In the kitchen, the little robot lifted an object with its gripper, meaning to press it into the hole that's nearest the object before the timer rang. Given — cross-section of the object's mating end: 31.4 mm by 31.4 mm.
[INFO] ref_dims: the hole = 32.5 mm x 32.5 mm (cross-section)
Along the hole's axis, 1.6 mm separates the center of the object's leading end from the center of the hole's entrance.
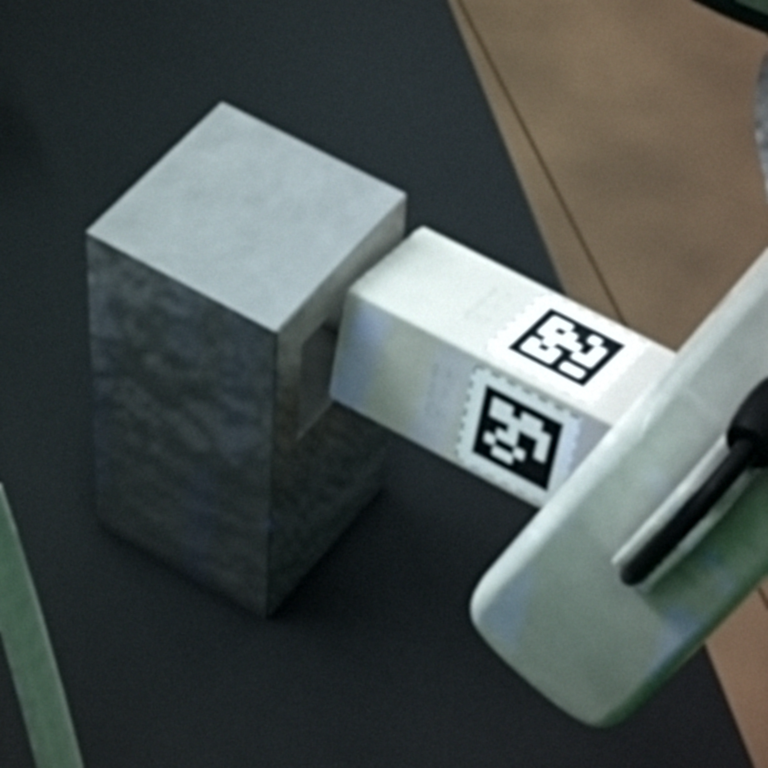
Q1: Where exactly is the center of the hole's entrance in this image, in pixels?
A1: (340, 349)

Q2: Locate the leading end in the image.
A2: (374, 310)

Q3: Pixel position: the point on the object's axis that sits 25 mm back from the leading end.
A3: (467, 358)

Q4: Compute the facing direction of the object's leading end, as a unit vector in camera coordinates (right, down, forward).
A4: [-0.83, -0.44, 0.34]

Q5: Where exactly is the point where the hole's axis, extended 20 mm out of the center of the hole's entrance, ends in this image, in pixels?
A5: (415, 388)

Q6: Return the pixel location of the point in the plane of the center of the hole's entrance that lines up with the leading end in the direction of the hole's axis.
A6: (368, 307)

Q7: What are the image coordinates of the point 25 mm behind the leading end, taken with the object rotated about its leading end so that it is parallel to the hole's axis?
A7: (468, 359)

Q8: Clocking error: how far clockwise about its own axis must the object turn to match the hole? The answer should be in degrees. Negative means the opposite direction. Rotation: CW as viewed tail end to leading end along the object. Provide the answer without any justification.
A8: -11

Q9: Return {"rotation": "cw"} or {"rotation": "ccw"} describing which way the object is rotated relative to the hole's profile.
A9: {"rotation": "cw"}

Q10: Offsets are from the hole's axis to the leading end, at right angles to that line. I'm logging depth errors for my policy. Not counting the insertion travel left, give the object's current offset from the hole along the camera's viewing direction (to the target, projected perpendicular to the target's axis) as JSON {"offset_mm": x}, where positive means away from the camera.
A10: {"offset_mm": 3.9}

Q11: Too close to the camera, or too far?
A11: Too far.

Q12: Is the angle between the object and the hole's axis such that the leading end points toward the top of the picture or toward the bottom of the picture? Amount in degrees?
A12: 0°

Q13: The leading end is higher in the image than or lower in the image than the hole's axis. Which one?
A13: higher

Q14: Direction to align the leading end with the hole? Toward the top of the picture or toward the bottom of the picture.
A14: down

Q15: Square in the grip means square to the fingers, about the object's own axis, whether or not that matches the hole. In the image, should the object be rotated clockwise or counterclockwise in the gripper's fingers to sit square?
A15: counterclockwise

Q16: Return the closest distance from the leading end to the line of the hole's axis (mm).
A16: 11.9
